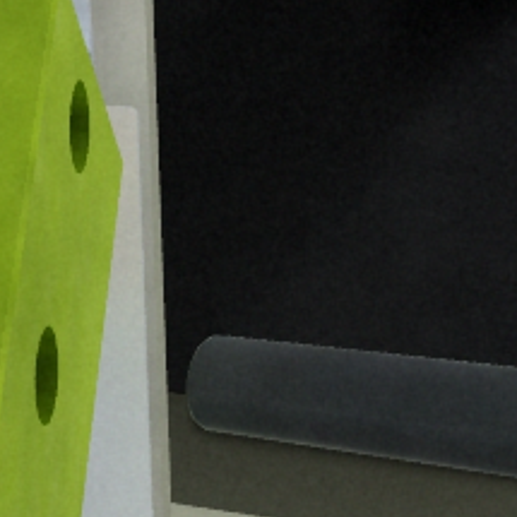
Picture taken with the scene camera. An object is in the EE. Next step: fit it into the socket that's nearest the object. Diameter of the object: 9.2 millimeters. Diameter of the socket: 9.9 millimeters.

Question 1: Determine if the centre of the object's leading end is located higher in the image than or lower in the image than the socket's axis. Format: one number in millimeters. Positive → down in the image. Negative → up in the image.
-0.1
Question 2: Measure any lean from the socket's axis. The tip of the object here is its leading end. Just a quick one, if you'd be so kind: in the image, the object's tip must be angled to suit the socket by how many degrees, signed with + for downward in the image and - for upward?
+4°
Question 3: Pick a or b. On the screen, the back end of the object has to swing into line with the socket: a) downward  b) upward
b
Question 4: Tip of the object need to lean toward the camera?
Yes
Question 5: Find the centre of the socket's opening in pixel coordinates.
[47, 375]
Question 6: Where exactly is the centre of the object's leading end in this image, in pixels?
[207, 381]
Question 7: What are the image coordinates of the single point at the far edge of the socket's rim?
[58, 376]
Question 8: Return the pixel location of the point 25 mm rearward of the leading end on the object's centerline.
[464, 415]
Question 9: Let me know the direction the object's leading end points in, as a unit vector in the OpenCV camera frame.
[-0.75, -0.08, 0.65]
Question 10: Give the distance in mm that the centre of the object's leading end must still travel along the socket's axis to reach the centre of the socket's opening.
15.6 mm
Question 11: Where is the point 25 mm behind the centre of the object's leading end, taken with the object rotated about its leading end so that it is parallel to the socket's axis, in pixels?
[486, 392]
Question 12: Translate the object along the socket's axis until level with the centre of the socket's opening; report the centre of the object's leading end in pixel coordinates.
[47, 375]
